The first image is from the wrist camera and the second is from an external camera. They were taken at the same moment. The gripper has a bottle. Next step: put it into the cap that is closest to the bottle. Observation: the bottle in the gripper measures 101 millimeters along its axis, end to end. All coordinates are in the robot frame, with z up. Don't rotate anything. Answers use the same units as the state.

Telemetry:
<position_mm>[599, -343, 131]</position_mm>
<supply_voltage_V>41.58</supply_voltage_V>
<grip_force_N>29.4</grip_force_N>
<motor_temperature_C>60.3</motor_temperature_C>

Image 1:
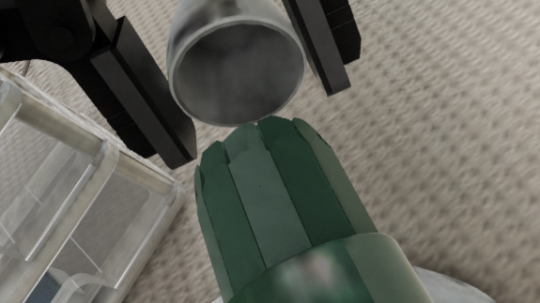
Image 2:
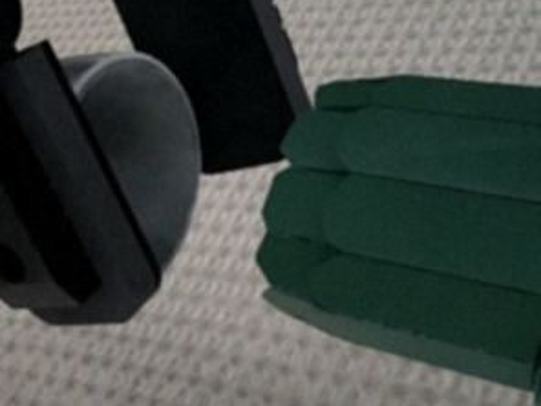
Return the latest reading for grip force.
29.4 N
